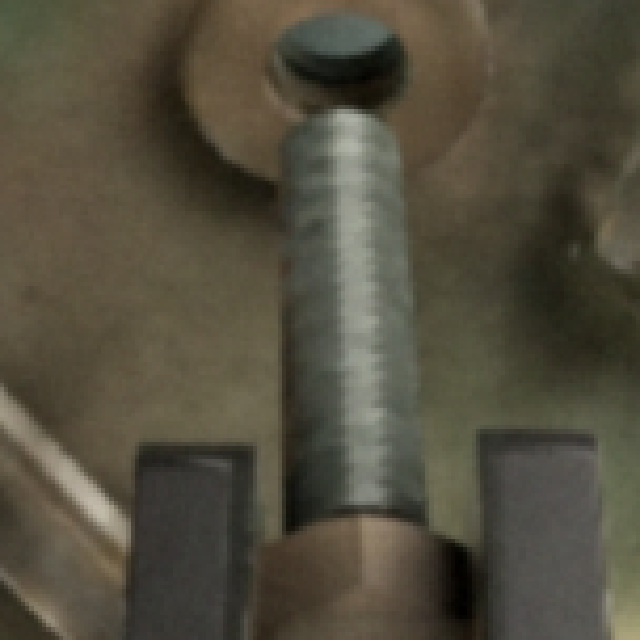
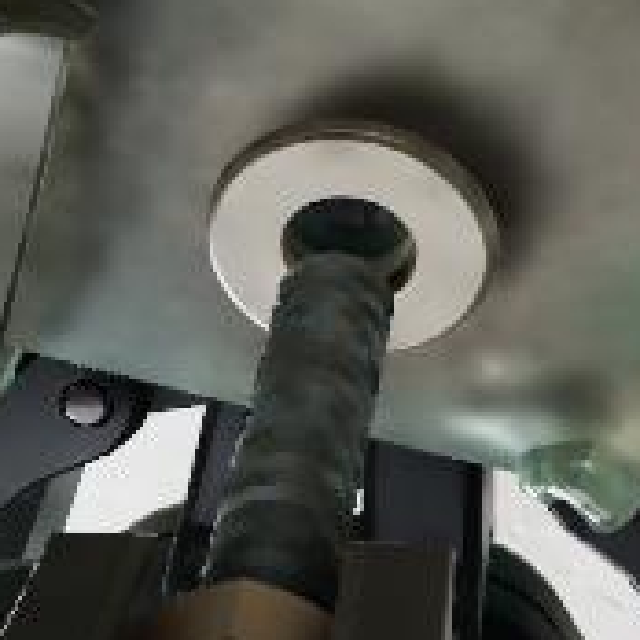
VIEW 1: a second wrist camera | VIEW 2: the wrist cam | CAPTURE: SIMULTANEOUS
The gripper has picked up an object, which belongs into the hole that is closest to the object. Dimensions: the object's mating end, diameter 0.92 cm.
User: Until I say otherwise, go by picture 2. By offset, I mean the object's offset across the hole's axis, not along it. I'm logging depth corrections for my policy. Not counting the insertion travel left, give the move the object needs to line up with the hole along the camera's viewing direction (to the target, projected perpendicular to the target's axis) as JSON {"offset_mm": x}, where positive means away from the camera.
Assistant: {"offset_mm": 1.8}
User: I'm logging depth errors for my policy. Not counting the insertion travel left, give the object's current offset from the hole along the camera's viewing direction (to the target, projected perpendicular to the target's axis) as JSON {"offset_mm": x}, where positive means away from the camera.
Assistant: {"offset_mm": -1.8}
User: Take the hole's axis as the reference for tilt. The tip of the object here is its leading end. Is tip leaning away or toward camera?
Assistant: away
